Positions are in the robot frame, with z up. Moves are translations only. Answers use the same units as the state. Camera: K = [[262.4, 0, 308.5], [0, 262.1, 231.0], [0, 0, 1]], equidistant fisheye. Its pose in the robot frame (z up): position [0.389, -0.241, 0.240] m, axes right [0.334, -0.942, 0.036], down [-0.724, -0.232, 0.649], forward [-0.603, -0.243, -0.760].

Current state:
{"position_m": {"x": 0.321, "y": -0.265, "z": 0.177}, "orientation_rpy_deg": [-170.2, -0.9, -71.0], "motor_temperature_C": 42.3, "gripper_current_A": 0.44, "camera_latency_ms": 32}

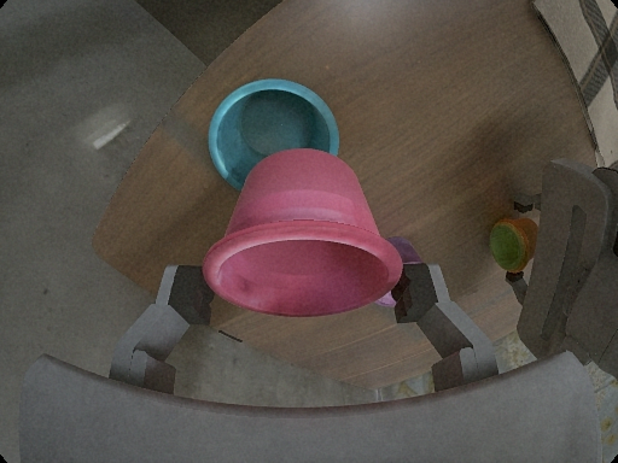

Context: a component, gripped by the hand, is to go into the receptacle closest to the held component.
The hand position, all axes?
{"x": 0.321, "y": -0.265, "z": 0.177}
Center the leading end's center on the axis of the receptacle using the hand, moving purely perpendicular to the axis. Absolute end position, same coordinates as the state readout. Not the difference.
{"x": 0.324, "y": -0.247, "z": 0.177}
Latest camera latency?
32 ms
